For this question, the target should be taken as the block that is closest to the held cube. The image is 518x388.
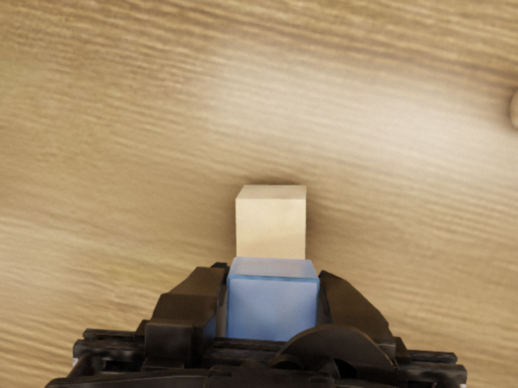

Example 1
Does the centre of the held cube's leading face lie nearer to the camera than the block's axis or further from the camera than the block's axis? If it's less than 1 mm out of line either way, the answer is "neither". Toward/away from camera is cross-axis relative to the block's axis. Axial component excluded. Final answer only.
neither
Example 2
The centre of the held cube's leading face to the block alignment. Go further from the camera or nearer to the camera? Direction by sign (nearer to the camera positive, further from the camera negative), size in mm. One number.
0.2
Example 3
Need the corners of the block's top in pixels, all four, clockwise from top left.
(235, 198), (306, 199), (304, 334), (237, 331)
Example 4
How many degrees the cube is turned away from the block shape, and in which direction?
2.4° clockwise
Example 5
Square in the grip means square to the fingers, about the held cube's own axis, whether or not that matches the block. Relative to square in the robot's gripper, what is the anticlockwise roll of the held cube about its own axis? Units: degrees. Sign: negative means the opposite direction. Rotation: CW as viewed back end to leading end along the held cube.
0.9
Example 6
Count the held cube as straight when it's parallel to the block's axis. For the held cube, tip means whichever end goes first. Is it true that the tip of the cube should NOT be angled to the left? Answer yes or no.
yes
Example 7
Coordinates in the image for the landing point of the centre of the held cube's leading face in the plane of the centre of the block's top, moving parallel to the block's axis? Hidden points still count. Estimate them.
(275, 269)
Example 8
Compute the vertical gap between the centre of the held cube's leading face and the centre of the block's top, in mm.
27.3
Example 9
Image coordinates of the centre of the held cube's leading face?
(270, 296)
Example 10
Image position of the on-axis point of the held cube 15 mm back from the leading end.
(271, 309)
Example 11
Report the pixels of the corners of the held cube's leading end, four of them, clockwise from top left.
(233, 256), (311, 259), (307, 337), (230, 333)
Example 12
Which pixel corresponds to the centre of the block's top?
(270, 268)
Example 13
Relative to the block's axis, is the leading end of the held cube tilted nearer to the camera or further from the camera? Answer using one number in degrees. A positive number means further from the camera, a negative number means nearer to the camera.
9.8
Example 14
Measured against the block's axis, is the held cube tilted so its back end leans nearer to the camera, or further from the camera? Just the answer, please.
Nearer
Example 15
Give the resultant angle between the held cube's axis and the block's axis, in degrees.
10.2
